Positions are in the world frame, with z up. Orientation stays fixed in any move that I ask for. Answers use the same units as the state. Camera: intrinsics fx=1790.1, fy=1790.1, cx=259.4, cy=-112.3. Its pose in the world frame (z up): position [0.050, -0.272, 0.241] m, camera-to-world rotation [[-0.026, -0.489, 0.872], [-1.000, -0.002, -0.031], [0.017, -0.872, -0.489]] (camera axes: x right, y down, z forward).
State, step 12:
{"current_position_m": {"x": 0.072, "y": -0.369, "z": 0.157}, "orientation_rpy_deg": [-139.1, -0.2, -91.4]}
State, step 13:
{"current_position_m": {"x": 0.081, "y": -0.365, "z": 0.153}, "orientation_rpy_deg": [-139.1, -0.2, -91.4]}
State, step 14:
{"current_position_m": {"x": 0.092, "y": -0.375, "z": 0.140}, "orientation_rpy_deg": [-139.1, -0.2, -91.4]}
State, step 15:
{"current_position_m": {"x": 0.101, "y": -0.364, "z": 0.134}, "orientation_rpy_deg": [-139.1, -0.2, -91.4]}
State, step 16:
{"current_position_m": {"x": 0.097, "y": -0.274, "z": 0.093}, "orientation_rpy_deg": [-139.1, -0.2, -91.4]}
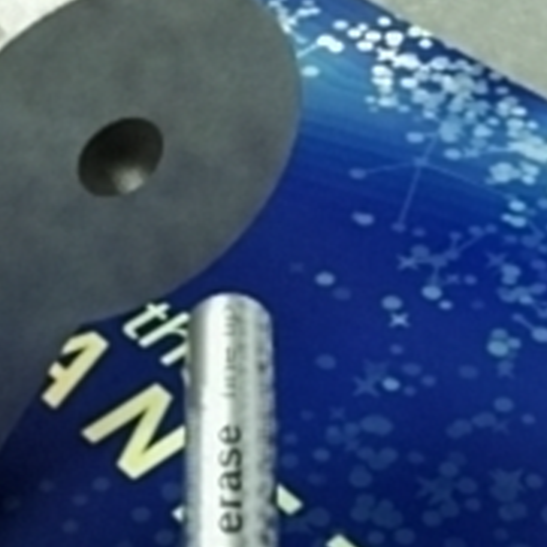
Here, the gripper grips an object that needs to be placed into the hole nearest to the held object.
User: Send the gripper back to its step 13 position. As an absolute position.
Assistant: {"x": 0.081, "y": -0.365, "z": 0.153}
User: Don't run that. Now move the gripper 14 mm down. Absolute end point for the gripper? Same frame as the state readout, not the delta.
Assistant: {"x": 0.097, "y": -0.274, "z": 0.079}
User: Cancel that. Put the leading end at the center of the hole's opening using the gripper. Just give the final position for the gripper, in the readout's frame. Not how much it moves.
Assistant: {"x": 0.121, "y": -0.261, "z": 0.098}
